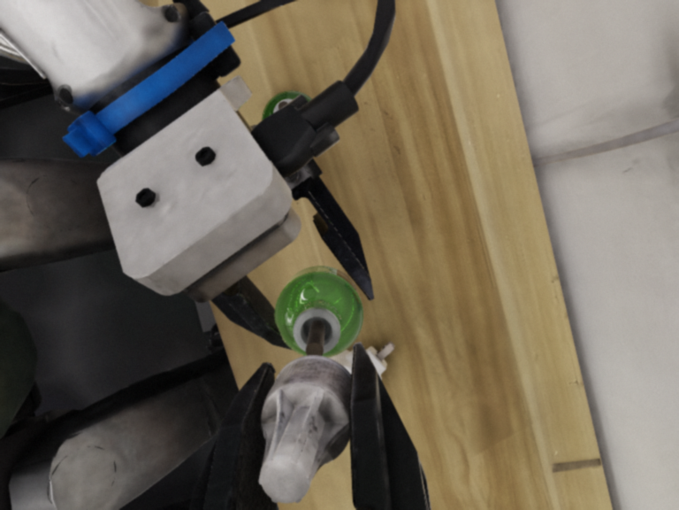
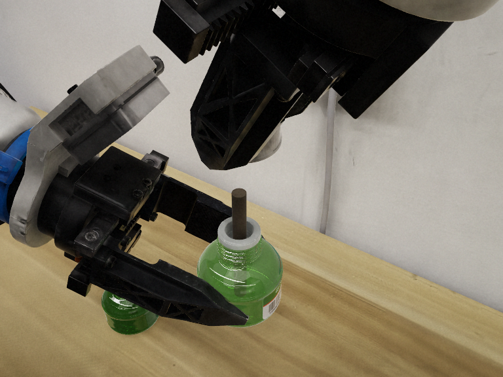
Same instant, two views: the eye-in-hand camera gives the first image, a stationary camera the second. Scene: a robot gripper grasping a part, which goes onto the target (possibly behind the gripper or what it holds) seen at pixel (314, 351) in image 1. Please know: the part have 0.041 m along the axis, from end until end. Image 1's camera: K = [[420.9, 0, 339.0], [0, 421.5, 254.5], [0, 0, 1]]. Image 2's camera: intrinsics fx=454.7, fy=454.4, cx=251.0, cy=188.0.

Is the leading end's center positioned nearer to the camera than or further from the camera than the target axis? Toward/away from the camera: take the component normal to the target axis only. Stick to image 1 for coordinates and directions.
further
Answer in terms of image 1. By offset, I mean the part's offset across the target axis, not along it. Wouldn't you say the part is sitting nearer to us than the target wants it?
No
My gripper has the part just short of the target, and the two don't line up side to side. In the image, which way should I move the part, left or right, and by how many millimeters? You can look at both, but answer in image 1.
Left, 2 mm
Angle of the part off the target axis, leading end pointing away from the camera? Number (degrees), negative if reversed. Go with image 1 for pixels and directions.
-2.6
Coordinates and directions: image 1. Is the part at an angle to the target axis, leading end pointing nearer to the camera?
yes
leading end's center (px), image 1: x=315, y=396
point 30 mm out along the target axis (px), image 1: x=310, y=384
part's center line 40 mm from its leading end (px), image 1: x=284, y=480
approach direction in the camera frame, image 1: [-0.02, -0.13, 0.99]
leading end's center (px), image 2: x=248, y=140
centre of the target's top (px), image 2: x=239, y=192
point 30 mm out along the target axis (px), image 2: x=238, y=136
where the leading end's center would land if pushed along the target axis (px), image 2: x=247, y=195
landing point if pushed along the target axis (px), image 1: x=318, y=362
